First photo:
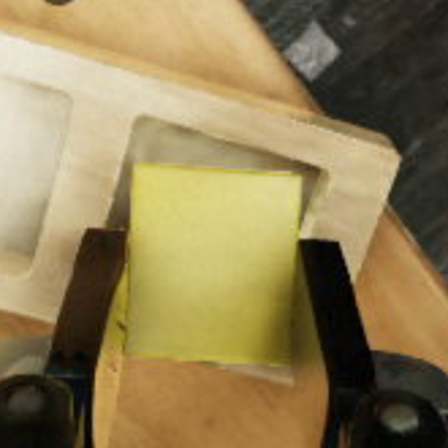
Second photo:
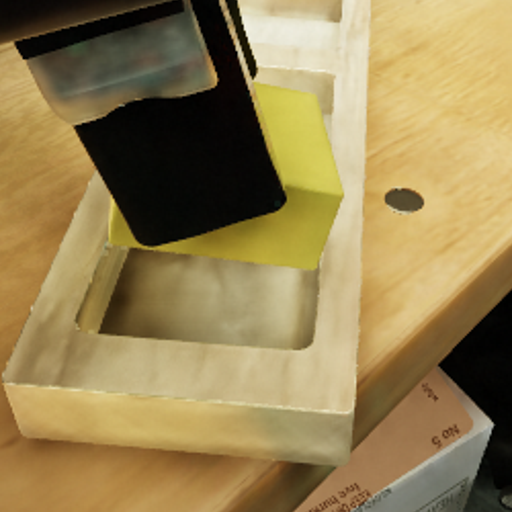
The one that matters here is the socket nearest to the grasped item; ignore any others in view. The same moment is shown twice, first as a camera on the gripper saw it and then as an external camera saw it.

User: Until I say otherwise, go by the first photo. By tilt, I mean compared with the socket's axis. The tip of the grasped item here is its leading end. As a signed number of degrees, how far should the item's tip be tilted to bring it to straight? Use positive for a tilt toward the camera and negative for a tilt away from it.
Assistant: +14°
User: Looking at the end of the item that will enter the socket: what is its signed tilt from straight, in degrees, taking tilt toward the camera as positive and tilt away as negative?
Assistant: -14°
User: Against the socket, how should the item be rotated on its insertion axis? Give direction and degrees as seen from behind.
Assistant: Clockwise 13°
